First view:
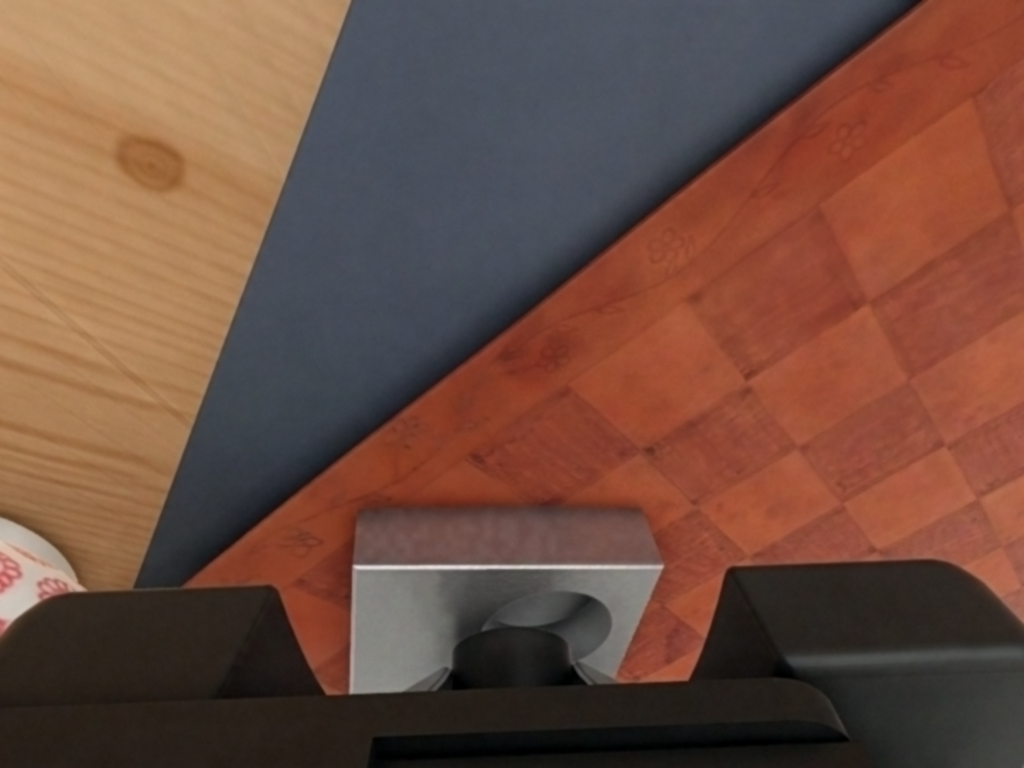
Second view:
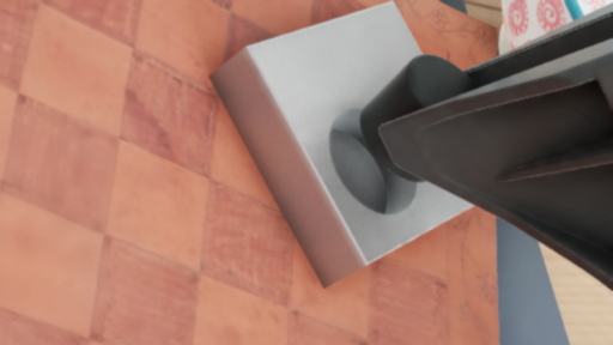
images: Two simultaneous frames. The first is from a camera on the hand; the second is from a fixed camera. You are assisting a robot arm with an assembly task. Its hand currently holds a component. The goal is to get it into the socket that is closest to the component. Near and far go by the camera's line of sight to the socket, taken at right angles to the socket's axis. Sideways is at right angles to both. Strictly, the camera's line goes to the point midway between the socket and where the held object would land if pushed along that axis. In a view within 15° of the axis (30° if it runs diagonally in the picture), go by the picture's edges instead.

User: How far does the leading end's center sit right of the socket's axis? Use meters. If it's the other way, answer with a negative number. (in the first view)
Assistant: -0.009

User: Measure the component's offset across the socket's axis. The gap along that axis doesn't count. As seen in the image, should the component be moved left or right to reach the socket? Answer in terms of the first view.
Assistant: Right

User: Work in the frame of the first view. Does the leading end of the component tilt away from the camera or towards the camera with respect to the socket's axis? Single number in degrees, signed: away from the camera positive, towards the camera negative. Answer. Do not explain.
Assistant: -8

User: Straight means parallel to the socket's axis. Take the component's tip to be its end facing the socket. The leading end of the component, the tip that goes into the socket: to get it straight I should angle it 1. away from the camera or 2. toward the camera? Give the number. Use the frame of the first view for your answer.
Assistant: 1
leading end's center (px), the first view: (511, 652)
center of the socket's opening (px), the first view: (546, 633)
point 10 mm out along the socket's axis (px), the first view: (553, 670)
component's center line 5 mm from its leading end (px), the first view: (512, 673)
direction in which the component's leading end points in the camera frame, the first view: [-0.04, -0.70, 0.71]
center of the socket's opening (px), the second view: (373, 160)
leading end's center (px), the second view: (398, 142)
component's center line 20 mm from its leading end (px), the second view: (442, 101)
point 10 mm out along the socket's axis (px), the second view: (397, 146)
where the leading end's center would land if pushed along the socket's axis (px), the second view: (389, 147)
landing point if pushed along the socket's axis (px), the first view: (509, 637)

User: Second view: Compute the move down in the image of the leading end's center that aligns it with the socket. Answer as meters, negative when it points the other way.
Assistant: +0.001

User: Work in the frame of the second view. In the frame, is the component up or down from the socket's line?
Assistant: It's up from the line in the frame.

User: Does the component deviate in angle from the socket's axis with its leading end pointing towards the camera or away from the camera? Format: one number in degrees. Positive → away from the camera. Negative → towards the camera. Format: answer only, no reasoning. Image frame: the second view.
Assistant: -4

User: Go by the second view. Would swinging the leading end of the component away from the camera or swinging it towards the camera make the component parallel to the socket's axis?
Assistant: away

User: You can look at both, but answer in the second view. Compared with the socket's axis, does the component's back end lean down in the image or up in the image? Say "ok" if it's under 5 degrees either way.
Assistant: up
